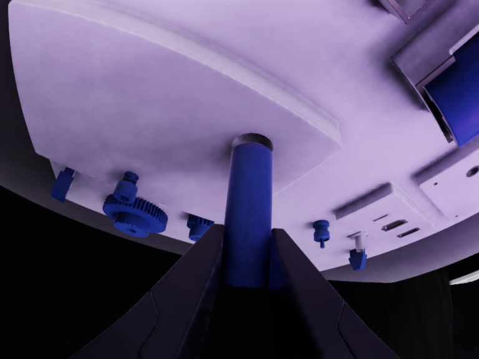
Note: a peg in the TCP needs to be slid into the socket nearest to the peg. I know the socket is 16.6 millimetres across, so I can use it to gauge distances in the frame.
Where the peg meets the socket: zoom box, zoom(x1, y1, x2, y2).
zoom(130, 60, 410, 340)
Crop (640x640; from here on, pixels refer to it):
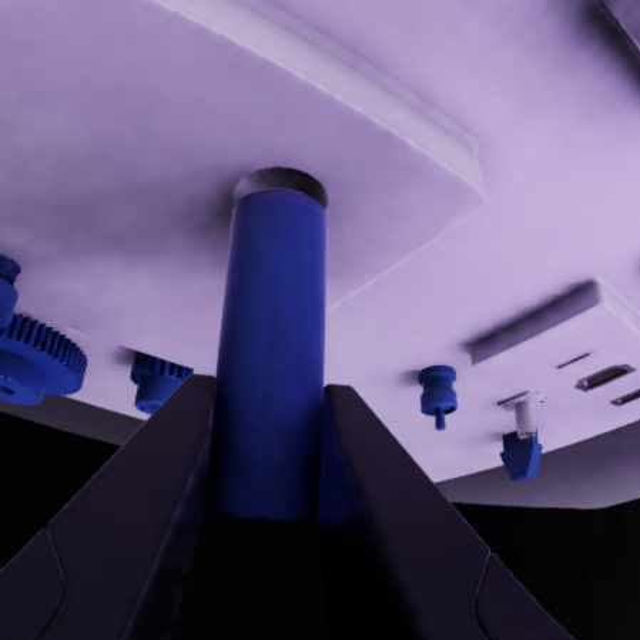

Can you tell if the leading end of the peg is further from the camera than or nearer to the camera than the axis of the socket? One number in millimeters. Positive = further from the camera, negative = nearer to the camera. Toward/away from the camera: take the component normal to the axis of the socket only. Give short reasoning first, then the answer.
Leading end at (279, 213), socket at (280, 201)
Gap along the axis ≈ 5.1 mm
Pushed straight in, it lands at (281, 192)
Its miss has a component of 9.0 px nearer to the camera
Scale that way ≈ 3.78 px/mm
Offset = 9.0 / 3.78 = 2.4 mm
Final answer: -2.4

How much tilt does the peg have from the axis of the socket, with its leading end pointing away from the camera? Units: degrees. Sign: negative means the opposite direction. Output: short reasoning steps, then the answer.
Leading end at (279, 213)
30 mm back along its center line: (268, 386)
If it were straight, that would be at (267, 377)
The difference has a component of 11.0 px further from the camera
At about 2.63 px/mm, that's 11.0 / 2.63 = 4.2 mm
Its tail end leans asin(4.2 / 30) = 8° that way, so its leading end points nearer to the camera
Final answer: -8
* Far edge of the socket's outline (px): (278, 230)
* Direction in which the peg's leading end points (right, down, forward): [0.08, -0.89, 0.44]
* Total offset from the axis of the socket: 2.4 mm
